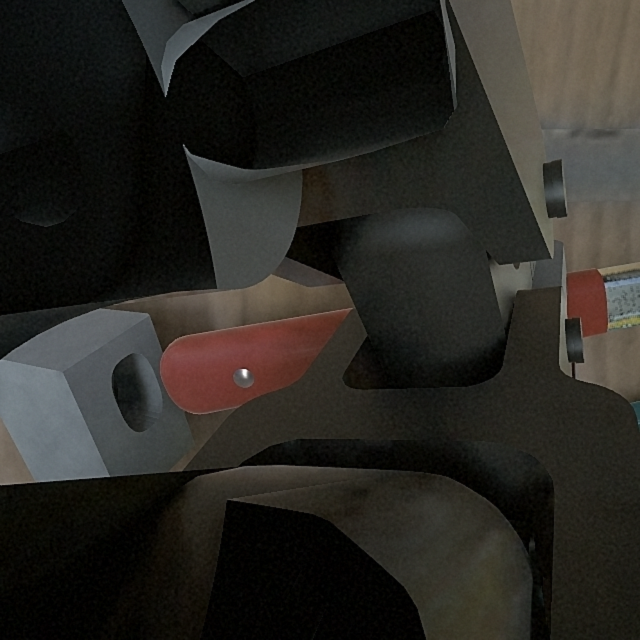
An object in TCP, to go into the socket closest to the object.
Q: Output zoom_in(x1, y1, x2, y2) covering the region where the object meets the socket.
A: zoom_in(100, 190, 400, 490)
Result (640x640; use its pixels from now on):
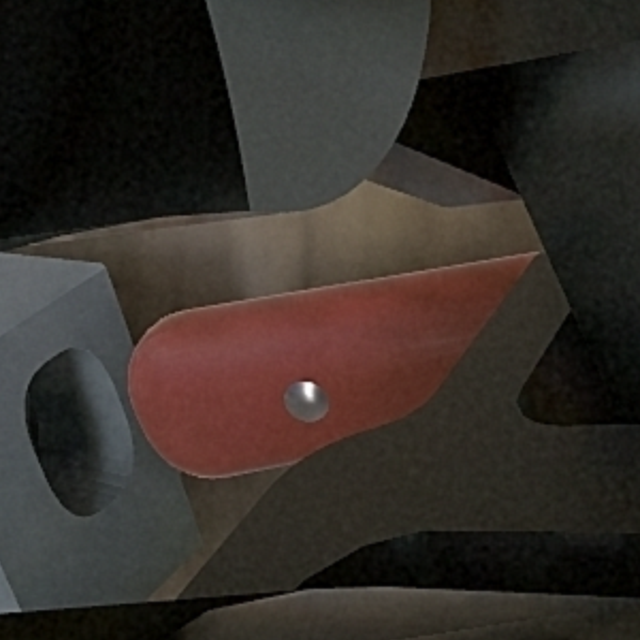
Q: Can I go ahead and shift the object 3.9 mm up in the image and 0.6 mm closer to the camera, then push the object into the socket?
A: Not yet. That move goes the wrong way. Swing the object's rear end 19° down in the image and 14° closer to the camera, pivoting on its leading end. Move the object 3.9 mm down in the image and 0.6 mm closer to the camera. Then slide it straight in.
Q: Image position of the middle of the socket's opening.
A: [81, 433]
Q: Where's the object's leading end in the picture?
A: [143, 405]
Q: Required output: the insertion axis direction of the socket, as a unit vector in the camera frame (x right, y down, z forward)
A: [-0.86, -0.08, 0.51]
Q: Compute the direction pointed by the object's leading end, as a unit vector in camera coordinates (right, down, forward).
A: [-0.96, 0.18, 0.22]
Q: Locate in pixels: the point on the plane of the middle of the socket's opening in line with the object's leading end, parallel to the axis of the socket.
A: [95, 396]
